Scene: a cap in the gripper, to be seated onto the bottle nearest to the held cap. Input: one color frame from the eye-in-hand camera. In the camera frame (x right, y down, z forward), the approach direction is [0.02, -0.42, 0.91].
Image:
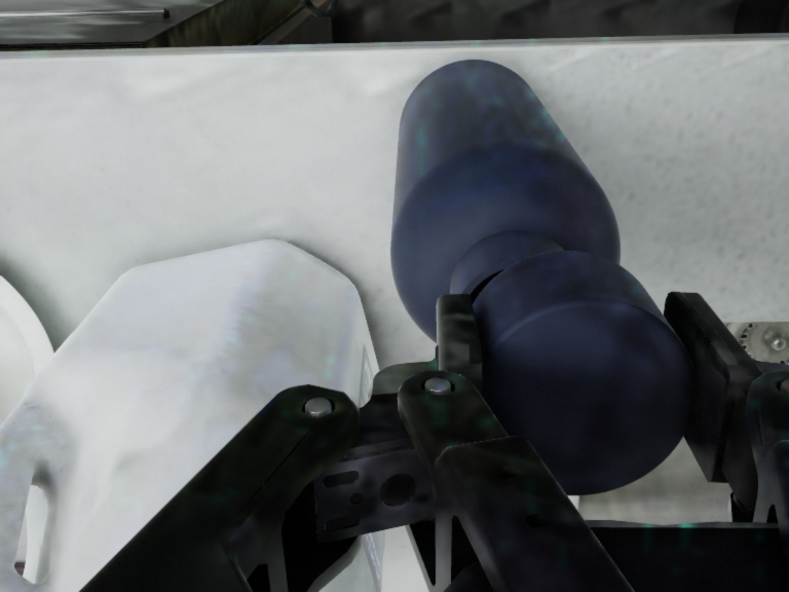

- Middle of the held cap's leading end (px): (559, 341)
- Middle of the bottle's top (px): (522, 322)
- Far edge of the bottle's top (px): (540, 379)
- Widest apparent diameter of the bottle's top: 141 px
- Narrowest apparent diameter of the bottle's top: 122 px
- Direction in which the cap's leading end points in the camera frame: [0.03, -0.38, 0.92]
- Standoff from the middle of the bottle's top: 35.0 mm
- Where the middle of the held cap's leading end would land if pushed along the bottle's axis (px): (536, 277)
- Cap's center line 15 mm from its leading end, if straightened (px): (571, 376)
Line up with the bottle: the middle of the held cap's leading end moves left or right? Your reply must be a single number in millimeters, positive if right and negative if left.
-7.0
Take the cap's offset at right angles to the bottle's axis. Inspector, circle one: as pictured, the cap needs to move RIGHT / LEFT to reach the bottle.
Left
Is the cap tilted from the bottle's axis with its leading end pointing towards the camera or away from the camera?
Away
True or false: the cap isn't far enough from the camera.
True
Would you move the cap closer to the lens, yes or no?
No
